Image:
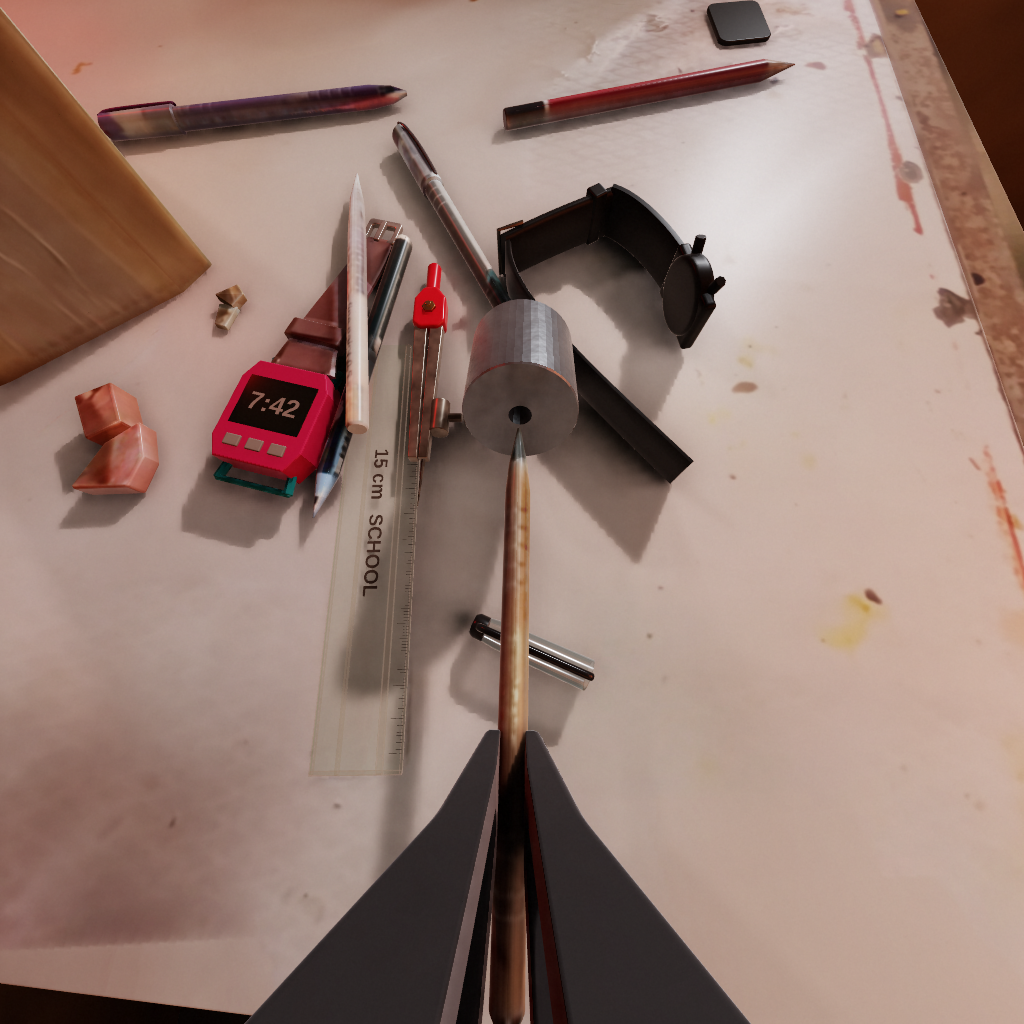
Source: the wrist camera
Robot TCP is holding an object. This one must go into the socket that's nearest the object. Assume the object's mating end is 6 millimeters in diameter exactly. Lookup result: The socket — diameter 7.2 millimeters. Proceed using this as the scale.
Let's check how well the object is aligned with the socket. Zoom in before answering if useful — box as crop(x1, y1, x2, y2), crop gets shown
crop(450, 380, 590, 520)
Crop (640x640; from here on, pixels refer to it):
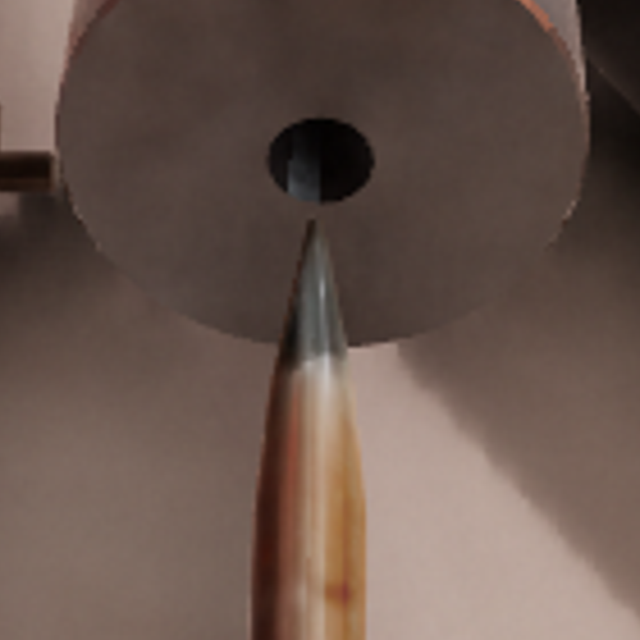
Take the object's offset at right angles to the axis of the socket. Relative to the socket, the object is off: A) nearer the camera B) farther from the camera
B
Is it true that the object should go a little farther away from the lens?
No
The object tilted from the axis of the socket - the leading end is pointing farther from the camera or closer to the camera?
closer
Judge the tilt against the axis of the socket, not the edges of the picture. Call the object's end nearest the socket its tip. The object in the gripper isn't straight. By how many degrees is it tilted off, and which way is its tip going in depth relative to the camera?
19°, tip toward the camera
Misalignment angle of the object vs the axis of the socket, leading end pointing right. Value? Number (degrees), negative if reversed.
-1
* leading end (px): (315,222)
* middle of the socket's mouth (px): (320,161)
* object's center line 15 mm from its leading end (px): (310,424)
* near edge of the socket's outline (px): (322,117)
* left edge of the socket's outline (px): (266,160)
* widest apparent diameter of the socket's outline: 106 px
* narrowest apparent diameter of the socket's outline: 85 px
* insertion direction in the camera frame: [0.03, -0.80, 0.60]
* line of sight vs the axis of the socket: 39°
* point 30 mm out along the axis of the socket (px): (309,499)
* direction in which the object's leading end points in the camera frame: [0.03, -0.95, 0.32]
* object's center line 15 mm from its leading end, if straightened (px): (310,381)
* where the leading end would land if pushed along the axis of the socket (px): (316,195)
